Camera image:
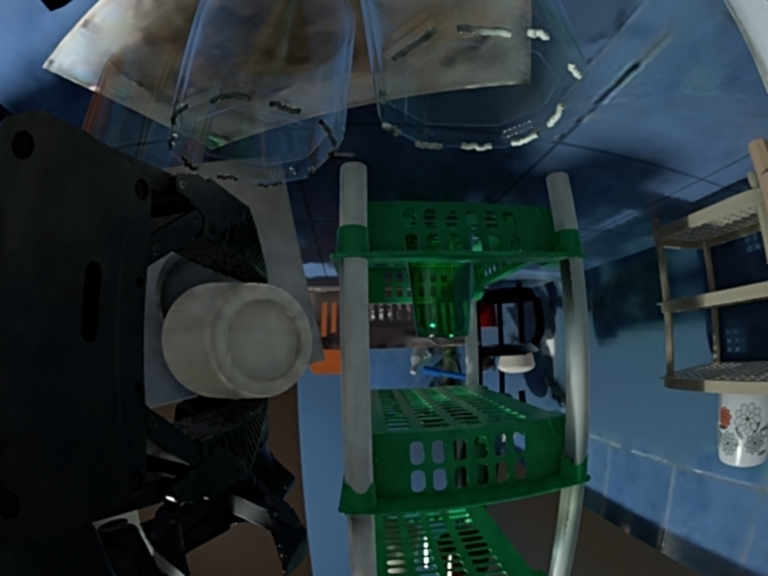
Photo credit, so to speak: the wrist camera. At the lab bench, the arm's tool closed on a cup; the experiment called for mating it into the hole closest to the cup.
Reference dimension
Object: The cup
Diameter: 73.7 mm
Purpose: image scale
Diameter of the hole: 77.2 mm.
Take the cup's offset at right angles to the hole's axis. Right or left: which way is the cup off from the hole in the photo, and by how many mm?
Right, 5.6 mm
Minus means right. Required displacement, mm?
5.6 mm
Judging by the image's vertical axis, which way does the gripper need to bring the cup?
Up
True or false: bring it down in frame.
False
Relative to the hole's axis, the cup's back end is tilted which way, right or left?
right
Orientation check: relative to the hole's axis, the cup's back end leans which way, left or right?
right
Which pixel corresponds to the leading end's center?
[216, 340]
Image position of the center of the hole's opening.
[210, 293]
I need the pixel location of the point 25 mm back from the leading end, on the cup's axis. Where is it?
[228, 340]
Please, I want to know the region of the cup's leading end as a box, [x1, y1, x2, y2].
[161, 283, 267, 397]
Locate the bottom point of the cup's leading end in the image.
[216, 397]
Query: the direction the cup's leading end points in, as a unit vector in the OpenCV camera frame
[-0.67, 0.13, 0.73]
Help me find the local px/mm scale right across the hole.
1.4
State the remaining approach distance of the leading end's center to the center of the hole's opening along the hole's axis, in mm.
Unclear when looking along the axis: about 0 to 26 mm. A side view would settle it.
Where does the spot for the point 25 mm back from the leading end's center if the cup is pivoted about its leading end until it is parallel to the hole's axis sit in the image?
[218, 340]
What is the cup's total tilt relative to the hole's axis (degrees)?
13
